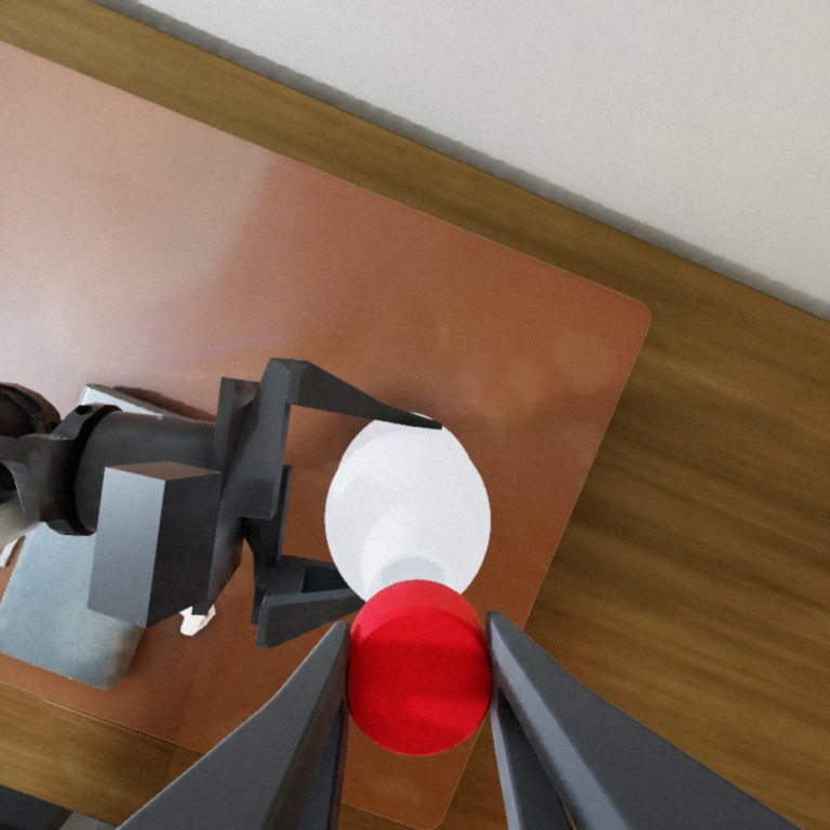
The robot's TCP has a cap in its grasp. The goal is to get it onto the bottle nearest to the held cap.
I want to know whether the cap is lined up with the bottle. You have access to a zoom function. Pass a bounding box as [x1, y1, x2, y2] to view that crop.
[260, 480, 510, 730]
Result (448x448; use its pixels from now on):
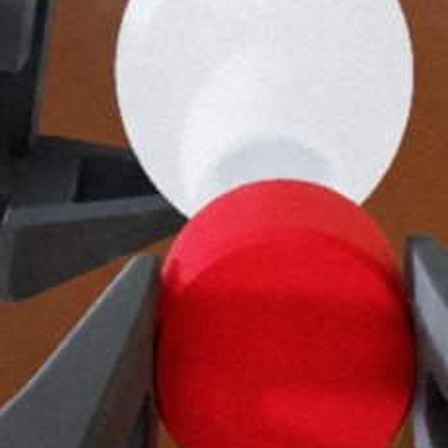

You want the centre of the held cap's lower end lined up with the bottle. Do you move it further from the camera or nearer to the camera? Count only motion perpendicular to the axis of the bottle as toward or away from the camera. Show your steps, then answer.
Leading end at [281, 297], bottle at [275, 209]
Gap along the axis ≈ 20.3 mm
Pushed straight on, it lands at [276, 229]
Its miss has a component of 20.2 px further from the camera
Scale that way ≈ 6.52 px/mm
Offset = 20.2 / 6.52 = 3.1 mm
=> nearer
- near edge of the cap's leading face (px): [272, 177]
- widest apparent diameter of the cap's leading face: 243 px
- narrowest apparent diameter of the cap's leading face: 237 px
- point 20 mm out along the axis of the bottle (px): [279, 272]
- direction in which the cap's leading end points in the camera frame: [-0.03, -0.03, 1.00]
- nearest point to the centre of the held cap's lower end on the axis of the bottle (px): [279, 273]
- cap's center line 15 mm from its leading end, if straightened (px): [285, 365]
